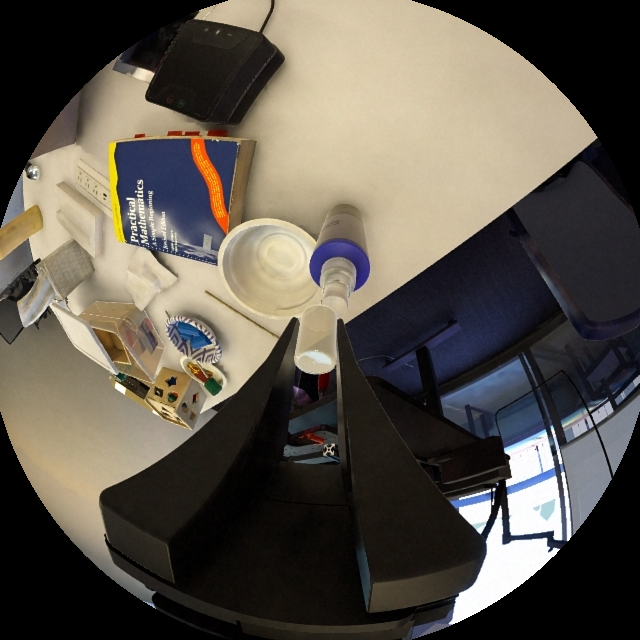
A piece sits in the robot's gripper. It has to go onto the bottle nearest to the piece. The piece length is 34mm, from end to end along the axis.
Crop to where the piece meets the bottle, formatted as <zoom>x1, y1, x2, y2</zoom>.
<zoom>260, 290, 370, 400</zoom>
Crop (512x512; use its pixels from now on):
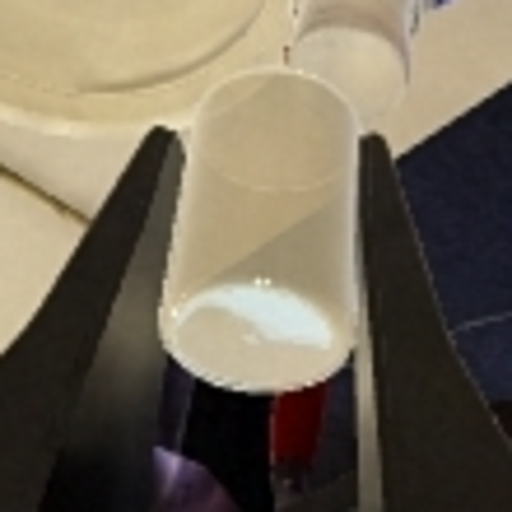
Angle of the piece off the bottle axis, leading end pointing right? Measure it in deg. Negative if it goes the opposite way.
-3
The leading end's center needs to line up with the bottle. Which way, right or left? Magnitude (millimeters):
right, 8.2 mm
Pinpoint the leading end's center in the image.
(276, 132)
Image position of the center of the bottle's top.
(346, 79)
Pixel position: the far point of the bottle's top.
(337, 126)
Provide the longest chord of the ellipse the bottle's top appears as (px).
124 px
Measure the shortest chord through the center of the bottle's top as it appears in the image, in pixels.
97 px
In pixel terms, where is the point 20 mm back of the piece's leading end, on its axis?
(264, 247)
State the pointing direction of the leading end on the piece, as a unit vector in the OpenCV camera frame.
[0.07, -0.68, 0.73]
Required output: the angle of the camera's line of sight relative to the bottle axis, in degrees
39 degrees
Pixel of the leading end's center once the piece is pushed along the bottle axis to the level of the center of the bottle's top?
(287, 73)
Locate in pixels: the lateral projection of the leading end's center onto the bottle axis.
(338, 139)
